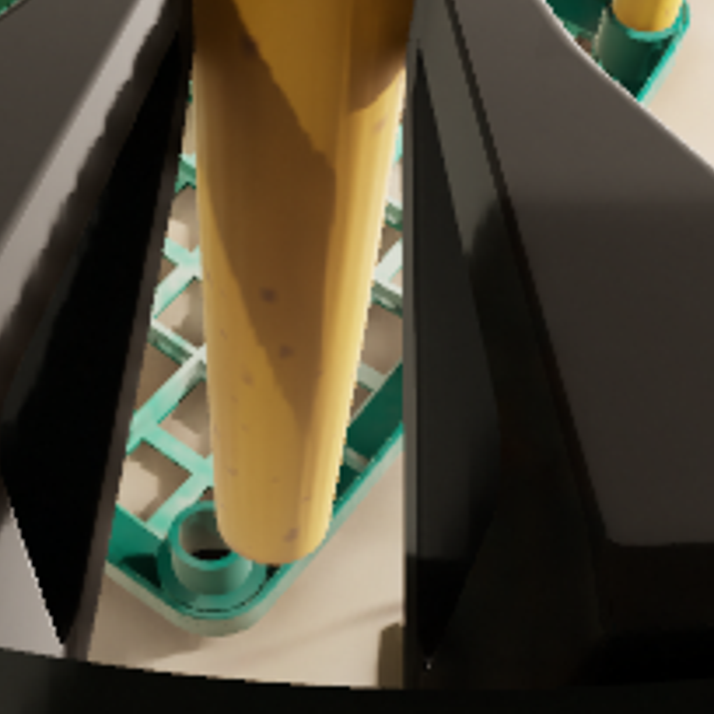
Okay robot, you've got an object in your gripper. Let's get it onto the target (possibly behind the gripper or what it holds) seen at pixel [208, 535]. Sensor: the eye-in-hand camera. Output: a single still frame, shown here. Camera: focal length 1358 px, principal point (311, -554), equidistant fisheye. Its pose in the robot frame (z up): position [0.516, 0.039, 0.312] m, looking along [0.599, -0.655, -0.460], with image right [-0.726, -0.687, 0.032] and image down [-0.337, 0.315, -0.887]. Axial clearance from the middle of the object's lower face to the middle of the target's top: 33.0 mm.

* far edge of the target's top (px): (207, 500)
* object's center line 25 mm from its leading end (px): (275, 475)
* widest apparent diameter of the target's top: 80 px
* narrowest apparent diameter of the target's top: 68 px
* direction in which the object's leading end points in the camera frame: [-0.04, 0.88, 0.48]
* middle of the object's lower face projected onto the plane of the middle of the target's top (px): (271, 561)
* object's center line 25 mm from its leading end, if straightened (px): (274, 473)
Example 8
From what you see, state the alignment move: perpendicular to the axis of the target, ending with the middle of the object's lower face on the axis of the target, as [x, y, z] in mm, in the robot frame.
[12.7, 4.4, 0.0]
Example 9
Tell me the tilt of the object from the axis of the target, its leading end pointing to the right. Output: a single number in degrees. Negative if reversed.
0
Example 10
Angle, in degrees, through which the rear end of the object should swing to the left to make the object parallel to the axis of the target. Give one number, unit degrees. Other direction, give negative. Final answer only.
0
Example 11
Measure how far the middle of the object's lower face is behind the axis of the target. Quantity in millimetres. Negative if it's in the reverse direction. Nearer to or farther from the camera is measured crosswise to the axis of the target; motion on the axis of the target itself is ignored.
-6.3
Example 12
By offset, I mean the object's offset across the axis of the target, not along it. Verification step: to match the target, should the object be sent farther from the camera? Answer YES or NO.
YES
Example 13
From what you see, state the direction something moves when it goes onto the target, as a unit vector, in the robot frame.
[0.00, 0.00, -1.00]
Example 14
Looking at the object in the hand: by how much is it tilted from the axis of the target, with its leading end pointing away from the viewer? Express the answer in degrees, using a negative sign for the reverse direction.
1
